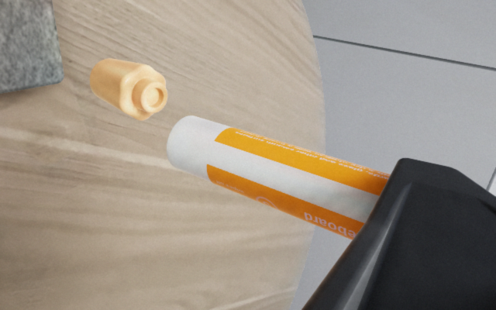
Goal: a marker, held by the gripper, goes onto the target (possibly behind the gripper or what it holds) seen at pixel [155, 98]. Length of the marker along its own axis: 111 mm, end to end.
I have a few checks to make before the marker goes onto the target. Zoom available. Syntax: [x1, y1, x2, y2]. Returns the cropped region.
[130, 40, 310, 220]
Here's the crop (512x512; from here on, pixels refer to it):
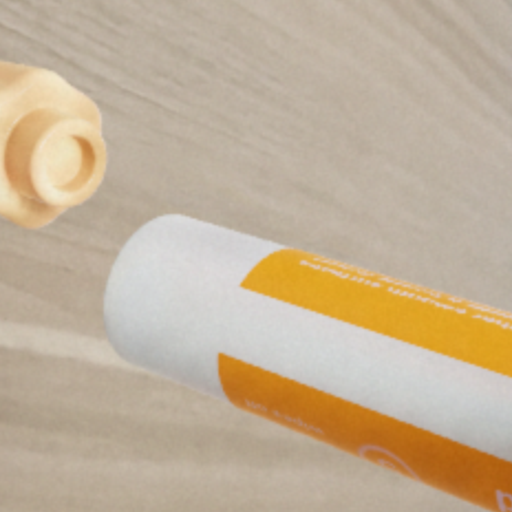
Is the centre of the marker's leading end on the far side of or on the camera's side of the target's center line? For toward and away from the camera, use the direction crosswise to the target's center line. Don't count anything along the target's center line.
far side
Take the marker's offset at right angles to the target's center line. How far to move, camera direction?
4 mm toward the camera.
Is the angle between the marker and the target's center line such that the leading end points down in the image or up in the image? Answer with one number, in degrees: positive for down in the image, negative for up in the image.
4
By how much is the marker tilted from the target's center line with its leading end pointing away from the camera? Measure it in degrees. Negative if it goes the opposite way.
-4
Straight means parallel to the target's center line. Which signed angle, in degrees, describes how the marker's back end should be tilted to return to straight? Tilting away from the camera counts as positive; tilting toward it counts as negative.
-4°
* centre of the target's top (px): [72, 165]
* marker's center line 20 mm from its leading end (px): [301, 340]
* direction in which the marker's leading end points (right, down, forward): [-0.81, -0.27, 0.52]
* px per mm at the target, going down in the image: 8.5
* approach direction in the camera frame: [-0.75, -0.33, 0.58]
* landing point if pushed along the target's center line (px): [67, 246]
